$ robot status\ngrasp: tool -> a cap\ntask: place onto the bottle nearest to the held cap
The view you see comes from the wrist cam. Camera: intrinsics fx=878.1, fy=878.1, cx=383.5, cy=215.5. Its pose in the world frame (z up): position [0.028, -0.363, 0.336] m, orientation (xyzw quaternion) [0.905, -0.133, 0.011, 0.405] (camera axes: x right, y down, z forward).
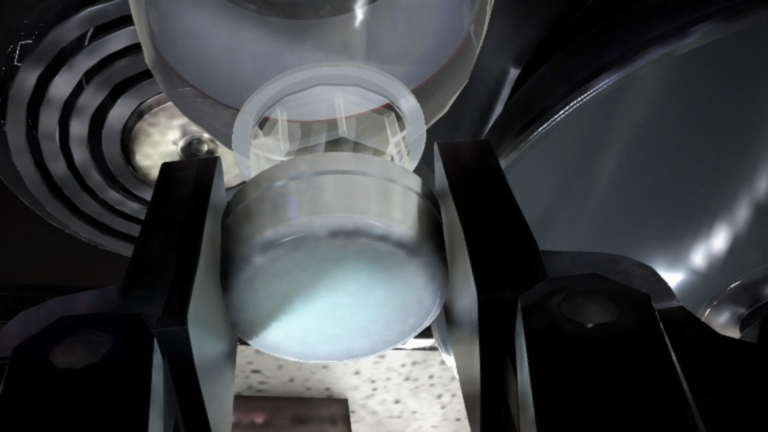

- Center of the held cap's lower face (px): [331, 230]
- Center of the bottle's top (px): [333, 190]
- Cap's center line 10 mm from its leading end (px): [336, 293]
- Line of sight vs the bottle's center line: 45.6 deg
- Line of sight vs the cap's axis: 48.6 deg
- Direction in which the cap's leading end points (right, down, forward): [-0.10, -0.74, 0.67]
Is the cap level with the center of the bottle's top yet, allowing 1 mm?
No
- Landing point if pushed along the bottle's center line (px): [323, 163]
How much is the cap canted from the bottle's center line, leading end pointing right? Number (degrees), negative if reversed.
1.5
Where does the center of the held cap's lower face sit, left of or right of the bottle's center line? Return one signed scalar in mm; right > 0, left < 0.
-1.0
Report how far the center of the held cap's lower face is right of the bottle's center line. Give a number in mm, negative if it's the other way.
-1.0
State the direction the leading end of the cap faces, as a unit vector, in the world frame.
[0.03, 0.00, -1.00]
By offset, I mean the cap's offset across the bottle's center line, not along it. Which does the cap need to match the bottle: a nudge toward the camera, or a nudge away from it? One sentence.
It needs a nudge away from the camera.
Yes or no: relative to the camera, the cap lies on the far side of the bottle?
No
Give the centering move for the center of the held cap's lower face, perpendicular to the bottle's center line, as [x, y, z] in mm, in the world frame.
[-0.1, -5.6, 0.0]
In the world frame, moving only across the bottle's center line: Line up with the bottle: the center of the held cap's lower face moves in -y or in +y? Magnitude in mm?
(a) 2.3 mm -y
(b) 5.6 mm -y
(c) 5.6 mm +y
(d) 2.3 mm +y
b
